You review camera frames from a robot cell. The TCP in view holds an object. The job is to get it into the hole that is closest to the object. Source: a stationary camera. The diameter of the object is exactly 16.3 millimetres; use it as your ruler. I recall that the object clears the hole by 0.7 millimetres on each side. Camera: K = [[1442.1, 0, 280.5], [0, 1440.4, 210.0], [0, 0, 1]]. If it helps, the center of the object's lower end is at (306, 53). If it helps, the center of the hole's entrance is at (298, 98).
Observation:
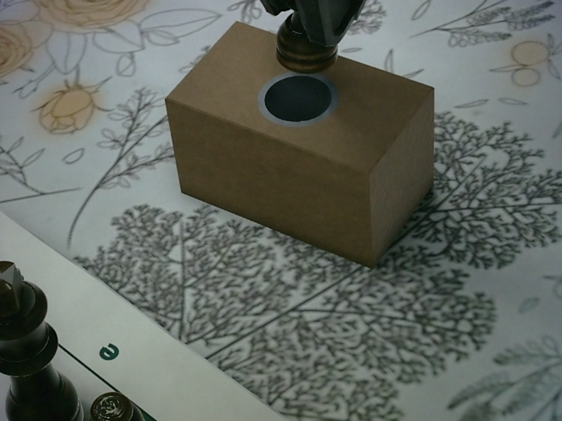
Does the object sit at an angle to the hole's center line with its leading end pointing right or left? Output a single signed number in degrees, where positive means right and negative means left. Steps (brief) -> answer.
Leading end at (306, 53)
10 mm back along its center line: (307, 24)
If it were straight, that would be at (304, 24)
The difference has a component of 3.5 px right
At about 3.93 px/mm, that's 3.5 / 3.93 = 0.9 mm
Its top leans asin(0.9 / 10) = 5° that way, so its leading end points left
So: -5

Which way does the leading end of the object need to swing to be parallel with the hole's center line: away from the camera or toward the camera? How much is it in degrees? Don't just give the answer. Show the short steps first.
If it were straight, the object would be seen about 49° from end-on
It's seen about 49° from end-on
Its top leans 49 - 49 = 0°
So: 0°

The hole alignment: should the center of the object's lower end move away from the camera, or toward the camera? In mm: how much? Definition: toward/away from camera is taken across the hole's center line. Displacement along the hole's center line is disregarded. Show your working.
Leading end at (306, 53), hole at (298, 98)
Gap along the axis ≈ 8.6 mm
Pushed straight in, it lands at (308, 78)
Its miss has a component of 19.2 px away from the camera
Scale that way ≈ 2.57 px/mm
Offset = 19.2 / 2.57 = 7.5 mm
So: Toward, 7.5 mm

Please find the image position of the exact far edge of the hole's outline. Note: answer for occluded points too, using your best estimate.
(296, 75)

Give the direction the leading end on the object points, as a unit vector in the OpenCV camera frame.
[-0.02, 0.68, 0.74]
